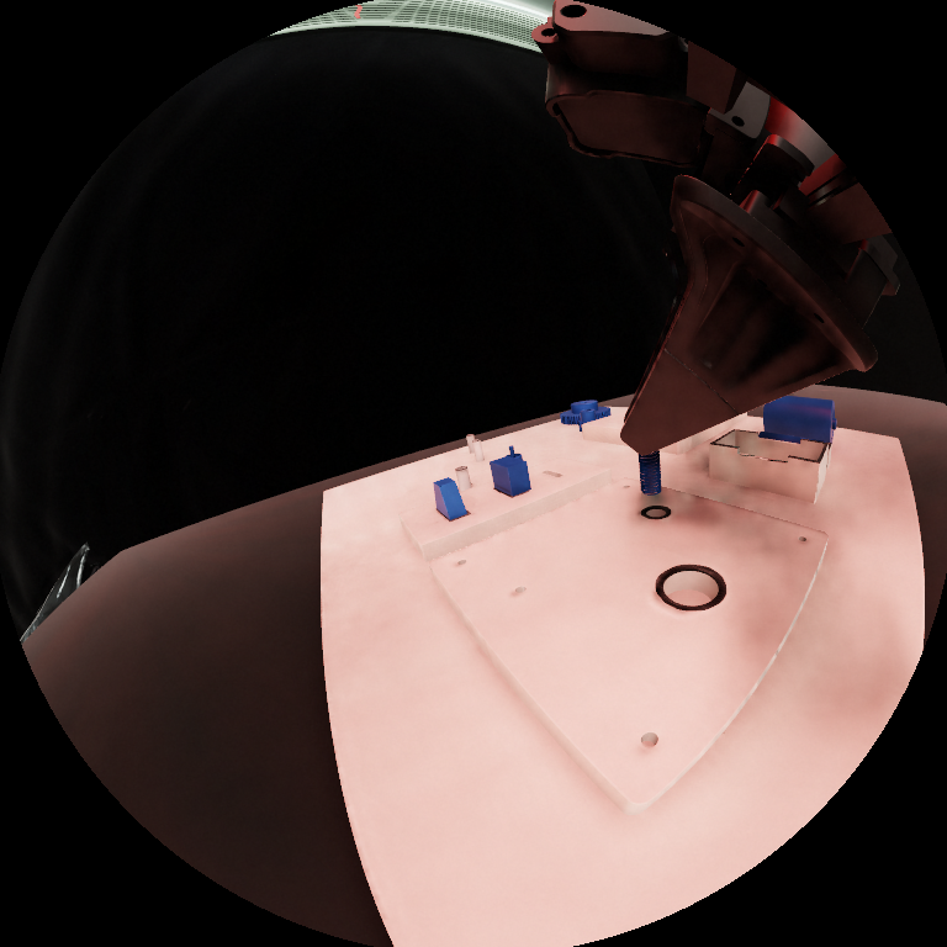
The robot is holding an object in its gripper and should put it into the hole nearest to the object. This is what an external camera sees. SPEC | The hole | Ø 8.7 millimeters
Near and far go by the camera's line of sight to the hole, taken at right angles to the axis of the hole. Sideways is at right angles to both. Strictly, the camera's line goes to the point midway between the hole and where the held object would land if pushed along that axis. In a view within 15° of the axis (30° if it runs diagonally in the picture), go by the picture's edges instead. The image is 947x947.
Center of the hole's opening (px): (656, 512)
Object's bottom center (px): (651, 490)
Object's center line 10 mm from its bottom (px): (649, 465)
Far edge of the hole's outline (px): (656, 507)
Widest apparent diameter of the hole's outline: 20 px
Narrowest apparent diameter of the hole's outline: 9 px
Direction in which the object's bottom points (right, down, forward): [0.27, 0.90, 0.35]
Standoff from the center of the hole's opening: 14.0 mm
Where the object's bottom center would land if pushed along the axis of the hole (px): (651, 523)
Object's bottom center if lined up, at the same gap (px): (655, 480)
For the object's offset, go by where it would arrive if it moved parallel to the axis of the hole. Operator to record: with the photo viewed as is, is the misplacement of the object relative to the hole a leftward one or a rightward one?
Leftward
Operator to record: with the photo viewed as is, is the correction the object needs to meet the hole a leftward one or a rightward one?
Rightward
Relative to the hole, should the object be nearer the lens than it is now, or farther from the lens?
Farther
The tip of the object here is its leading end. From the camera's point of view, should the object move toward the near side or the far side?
Toward the far side.
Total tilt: 6°
